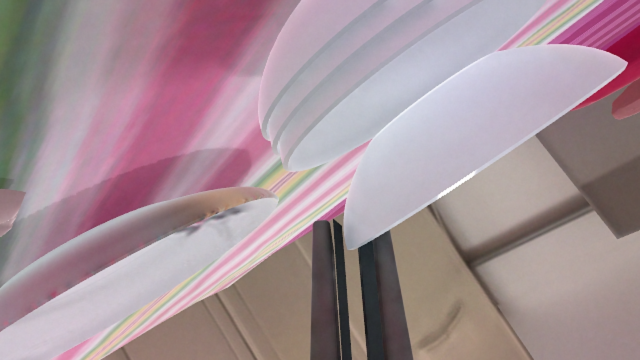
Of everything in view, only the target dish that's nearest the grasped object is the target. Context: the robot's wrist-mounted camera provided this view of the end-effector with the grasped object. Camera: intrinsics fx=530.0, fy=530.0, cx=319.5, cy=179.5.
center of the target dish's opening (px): (416, 84)
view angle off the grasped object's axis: 84 deg
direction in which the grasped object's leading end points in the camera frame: [-0.56, -0.82, 0.11]
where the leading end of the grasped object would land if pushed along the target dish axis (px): (420, 84)
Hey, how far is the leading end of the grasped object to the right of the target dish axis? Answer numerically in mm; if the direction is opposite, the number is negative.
+0.8
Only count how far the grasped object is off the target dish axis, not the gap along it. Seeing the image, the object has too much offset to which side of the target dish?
The right
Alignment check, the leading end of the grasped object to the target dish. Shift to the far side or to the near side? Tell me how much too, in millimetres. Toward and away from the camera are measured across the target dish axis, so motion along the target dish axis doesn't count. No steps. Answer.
near side, 4.3 mm
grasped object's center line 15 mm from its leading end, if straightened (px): (466, 149)
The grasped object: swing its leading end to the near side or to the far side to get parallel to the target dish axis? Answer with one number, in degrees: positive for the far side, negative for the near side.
+1
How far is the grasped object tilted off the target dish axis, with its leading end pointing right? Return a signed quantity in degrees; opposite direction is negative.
-1
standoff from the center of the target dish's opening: 5.2 mm
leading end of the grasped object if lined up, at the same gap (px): (428, 101)
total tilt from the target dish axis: 1 deg
